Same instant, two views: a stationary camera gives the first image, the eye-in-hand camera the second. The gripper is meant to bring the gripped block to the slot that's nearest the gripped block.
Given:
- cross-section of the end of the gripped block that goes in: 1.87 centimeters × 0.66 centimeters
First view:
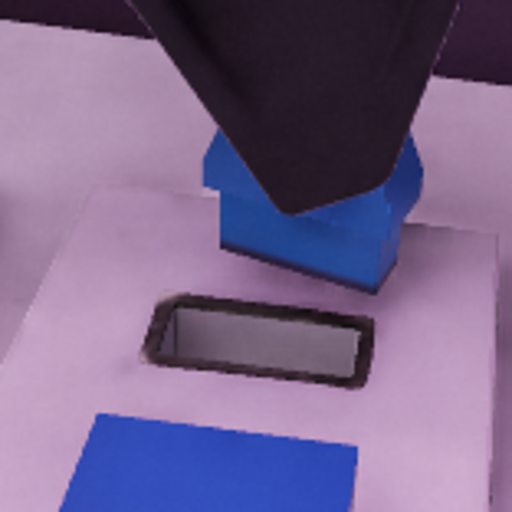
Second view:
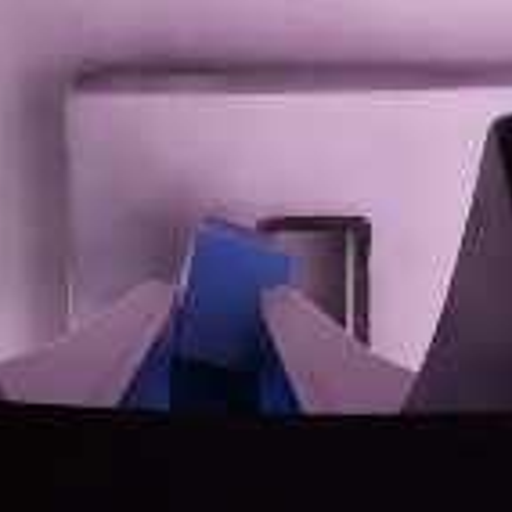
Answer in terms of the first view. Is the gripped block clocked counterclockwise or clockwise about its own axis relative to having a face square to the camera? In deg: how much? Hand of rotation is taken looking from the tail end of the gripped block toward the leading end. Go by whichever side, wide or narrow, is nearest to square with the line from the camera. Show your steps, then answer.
Across its leading end, its midline runs from (232,233) to (386,280)
Square to the camera, that would run from (223,251) to (392,261)
So it's rolled about 22° clockwise
Answer: 22 deg clockwise
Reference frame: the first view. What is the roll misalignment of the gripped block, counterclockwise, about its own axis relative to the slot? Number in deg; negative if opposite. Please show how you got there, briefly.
Across its leading end, its midline runs from (232,233) to (386,280)
Matched to the slot, that would run from (224,246) to (391,266)
So it's rolled about 16° clockwise
Answer: -16
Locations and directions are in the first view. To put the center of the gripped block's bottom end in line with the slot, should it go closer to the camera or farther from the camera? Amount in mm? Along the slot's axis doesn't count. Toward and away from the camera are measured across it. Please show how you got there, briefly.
The first view: leading end at (308,256), slot at (261,338)
The second view: leading end at (213,307), slot at (312,322)
Let g be the gap along the axis, d the offset away from the first view's camera, and s the offset to the right in the first view
s ≈ 4.5 mm
In the first view it looks 9.2 mm out along the axis: 0.75 g + 0.66 d - 0.01 s = 9.2
In the second view it looks -9.4 mm across the axis (right is positive): -1.0 d + 0.06 s = -9.4
Solving: g = 3.8 mm, d = 9.7 mm
Answer: 9.7 mm closer
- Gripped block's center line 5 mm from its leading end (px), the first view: (310,219)
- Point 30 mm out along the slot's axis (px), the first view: (273,97)
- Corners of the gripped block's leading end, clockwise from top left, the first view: (245,218), (397,264), (375,296), (219,248)
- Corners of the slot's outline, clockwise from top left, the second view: (270,231), (356,229), (353,409), (270,411)
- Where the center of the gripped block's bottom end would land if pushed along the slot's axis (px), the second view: (212,294)
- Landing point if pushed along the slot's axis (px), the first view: (306,283)
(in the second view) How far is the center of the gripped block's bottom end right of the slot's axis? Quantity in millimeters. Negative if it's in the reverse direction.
-9.7
